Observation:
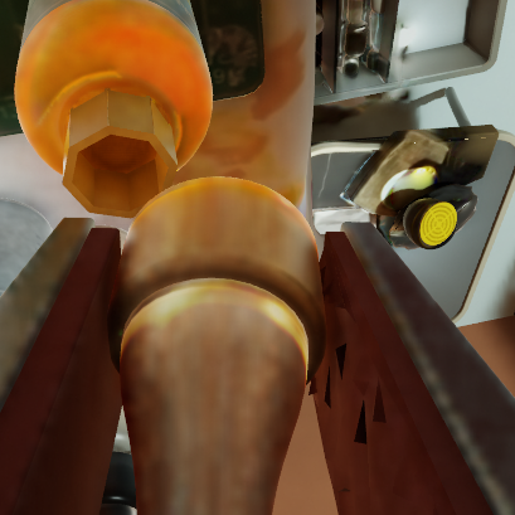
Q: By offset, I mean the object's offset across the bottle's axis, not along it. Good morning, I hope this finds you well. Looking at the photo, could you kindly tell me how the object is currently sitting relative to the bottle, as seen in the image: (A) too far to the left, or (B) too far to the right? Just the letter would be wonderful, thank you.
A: B
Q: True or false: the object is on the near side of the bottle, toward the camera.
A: True
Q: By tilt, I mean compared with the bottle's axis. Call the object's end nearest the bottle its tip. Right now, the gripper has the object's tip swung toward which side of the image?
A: Right
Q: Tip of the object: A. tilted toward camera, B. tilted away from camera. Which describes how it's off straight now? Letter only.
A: B
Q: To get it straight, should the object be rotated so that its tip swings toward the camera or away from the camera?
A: Toward the camera
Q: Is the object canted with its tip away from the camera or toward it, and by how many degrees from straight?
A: Tip away from the camera, 8°
